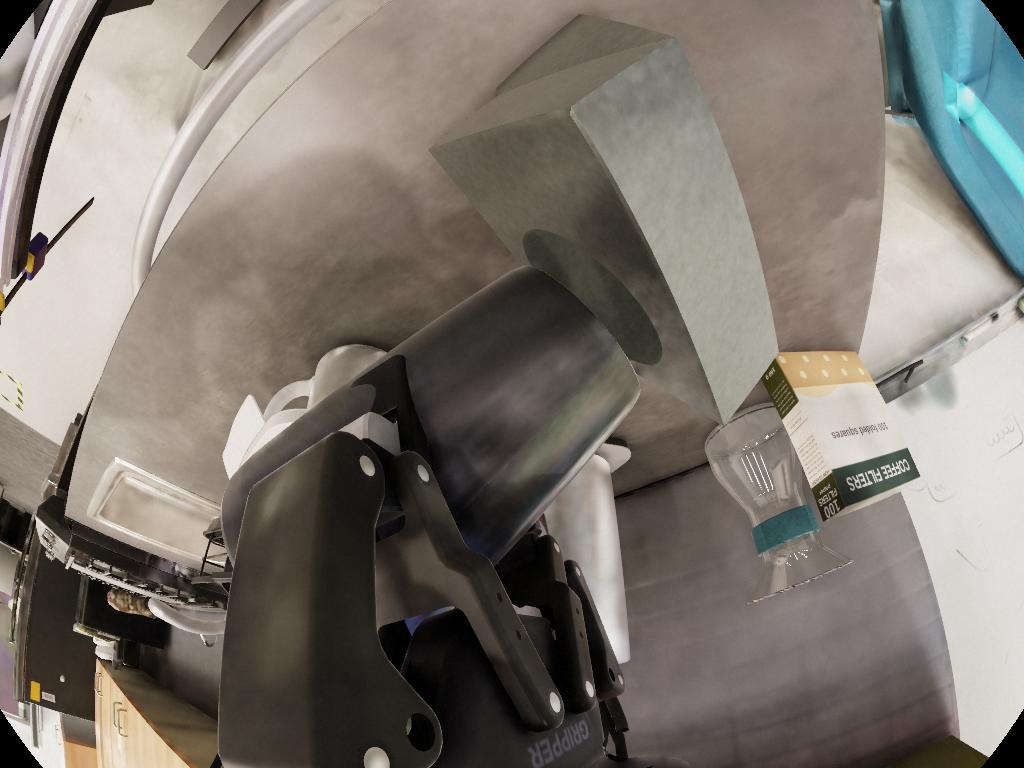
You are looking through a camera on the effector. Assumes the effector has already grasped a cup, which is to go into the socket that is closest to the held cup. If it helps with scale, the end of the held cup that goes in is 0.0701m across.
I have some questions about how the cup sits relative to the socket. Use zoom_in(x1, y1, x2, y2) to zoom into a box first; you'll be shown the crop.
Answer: zoom_in(360, 110, 820, 570)
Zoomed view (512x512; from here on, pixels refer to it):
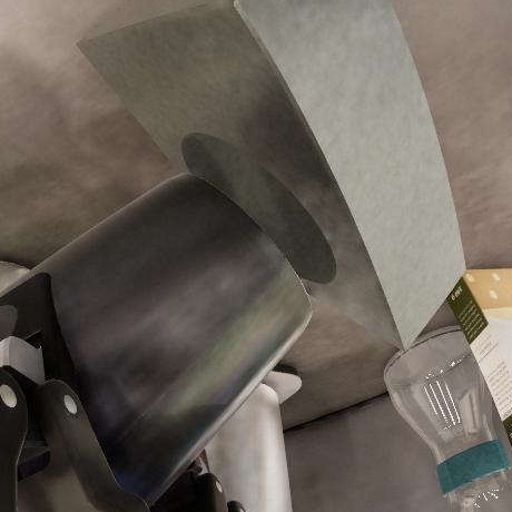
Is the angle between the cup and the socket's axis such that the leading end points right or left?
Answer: Right
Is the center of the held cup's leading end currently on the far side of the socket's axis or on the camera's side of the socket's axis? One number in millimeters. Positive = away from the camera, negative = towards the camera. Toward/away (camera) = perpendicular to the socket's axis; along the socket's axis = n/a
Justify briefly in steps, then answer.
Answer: Leading end at (244, 247), socket at (255, 211)
Gap along the axis ≈ 18.0 mm
Pushed straight in, it lands at (281, 207)
Its miss has a component of 21.1 px towards the camera
Scale that way ≈ 0.95 px/mm
Offset = 21.1 / 0.95 = 22.2 mm
Answer: -22.2
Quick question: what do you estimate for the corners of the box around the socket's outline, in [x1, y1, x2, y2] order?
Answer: [181, 132, 336, 283]
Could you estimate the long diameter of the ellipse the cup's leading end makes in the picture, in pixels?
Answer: 196 px
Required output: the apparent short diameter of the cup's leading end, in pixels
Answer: 45 px
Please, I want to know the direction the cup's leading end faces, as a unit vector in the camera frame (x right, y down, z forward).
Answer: [0.74, -0.67, 0.02]
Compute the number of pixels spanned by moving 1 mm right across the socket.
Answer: 2.8
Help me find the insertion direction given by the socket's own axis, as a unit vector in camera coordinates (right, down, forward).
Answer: [0.69, -0.72, 0.04]
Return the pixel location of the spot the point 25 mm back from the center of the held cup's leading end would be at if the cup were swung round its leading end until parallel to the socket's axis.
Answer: (187, 306)
